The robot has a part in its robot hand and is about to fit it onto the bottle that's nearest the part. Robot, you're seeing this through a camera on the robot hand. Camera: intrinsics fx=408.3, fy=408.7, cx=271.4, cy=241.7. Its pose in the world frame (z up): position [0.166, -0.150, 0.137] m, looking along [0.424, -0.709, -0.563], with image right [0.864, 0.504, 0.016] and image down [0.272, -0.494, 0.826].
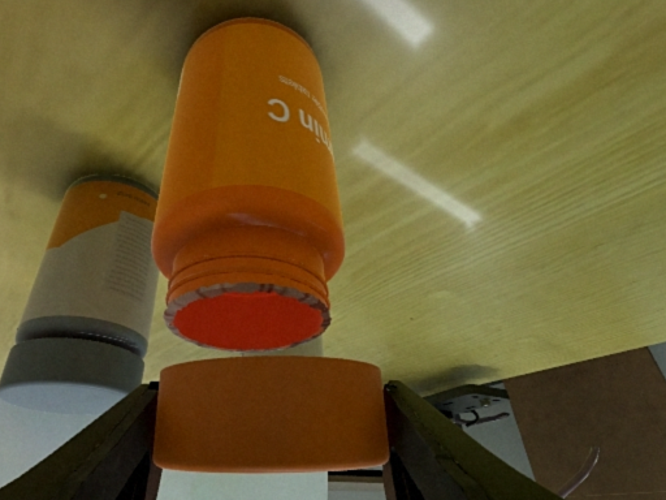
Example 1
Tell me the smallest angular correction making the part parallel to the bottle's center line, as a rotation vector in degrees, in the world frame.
[-8, -5, 0]

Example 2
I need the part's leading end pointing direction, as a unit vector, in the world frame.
[-0.08, 0.15, -0.99]

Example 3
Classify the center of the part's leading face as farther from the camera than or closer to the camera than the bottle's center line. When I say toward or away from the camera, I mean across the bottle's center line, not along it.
farther

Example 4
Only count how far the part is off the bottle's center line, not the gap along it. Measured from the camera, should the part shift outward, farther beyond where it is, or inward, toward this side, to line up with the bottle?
Inward

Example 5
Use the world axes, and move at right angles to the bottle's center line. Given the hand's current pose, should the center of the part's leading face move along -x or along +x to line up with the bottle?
-x

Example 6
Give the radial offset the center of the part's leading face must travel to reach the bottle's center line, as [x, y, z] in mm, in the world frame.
[-6.0, -0.1, 0.0]

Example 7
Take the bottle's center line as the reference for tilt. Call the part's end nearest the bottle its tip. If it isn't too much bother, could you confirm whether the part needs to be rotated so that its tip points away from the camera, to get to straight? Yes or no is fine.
Yes

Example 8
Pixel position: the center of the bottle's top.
(248, 325)

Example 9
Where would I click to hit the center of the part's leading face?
(270, 373)

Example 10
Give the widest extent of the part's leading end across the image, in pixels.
220 px

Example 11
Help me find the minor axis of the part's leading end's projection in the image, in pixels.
29 px

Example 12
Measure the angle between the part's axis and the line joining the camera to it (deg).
83.0°

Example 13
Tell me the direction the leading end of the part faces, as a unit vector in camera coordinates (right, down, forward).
[-0.01, -0.91, 0.42]

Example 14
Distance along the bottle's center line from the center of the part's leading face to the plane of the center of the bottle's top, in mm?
10.7 mm

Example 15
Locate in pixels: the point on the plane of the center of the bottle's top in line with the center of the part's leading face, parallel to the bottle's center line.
(269, 329)
